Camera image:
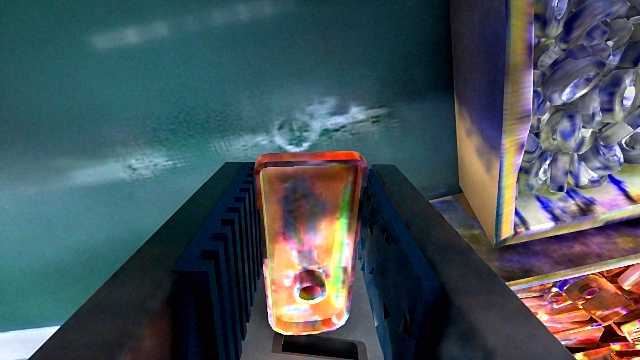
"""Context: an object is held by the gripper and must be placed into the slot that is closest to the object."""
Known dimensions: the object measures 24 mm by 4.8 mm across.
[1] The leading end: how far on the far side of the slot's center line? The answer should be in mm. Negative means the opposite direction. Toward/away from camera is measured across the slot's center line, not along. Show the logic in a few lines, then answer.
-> Leading end at [308, 326], slot at [320, 346]
Gap along the axis ≈ 5.5 mm
Pushed straight in, it lands at [305, 336]
Its miss has a component of 3.8 px further from the camera
Scale that way ≈ 2.96 px/mm
Offset = 3.8 / 2.96 = 1.3 mm
So: 1.3
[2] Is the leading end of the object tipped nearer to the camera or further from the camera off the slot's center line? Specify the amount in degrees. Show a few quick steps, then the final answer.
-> If it were straight, the object would be seen about 33° from end-on
It's seen about 31° from end-on
Its rear end leans 33 - 31 = 2° nearer to the camera, so its leading end points further from the camera
So: 2° further
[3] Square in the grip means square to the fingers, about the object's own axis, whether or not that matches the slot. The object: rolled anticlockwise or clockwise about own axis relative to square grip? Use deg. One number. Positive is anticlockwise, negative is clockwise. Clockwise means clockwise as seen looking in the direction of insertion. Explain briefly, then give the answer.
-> Across its leading end, its midline runs from [282, 329] to [334, 324]
Square in the fingers, that would run from [282, 326] to [335, 326]
So it's rolled about 5° anticlockwise
So: 5
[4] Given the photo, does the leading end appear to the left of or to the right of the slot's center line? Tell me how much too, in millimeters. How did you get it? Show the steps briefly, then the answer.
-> Leading end at [308, 326], slot at [320, 346]
Gap along the axis ≈ 5.5 mm
Pushed straight in, it lands at [305, 336]
Its miss has a component of 17.6 px to the left
Scale that way ≈ 3.12 px/mm
Offset = 17.6 / 3.12 = 5.6 mm
So: 5.6 mm left
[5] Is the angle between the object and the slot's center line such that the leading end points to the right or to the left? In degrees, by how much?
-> 9° right
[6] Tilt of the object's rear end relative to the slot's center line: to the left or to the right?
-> Left
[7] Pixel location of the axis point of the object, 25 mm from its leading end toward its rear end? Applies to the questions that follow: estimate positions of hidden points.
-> [309, 274]
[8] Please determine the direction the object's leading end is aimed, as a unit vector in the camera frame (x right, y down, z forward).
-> [-0.03, 0.84, 0.54]
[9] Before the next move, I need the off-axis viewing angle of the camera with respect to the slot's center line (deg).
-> 31
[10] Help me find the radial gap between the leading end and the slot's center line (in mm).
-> 5.8
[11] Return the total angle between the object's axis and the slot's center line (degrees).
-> 10
